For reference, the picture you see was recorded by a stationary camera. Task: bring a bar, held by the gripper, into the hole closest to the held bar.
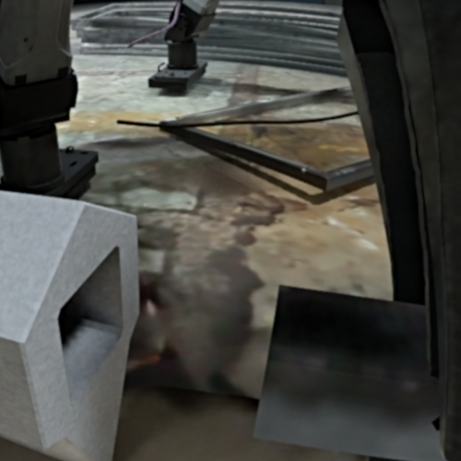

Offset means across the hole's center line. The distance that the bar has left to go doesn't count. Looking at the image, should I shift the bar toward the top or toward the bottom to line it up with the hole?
Shift it toward the bottom of the image.
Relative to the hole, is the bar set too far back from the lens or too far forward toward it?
Too far back from the lens, 6.9 mm.
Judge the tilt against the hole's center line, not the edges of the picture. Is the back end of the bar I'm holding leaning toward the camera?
No.
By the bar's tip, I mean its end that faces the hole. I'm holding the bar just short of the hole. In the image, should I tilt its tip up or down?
Up
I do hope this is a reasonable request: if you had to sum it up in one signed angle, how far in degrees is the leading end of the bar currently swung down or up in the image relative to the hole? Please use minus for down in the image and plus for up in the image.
-4°
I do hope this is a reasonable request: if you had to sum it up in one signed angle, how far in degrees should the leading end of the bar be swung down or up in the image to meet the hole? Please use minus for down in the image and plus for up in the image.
+4°
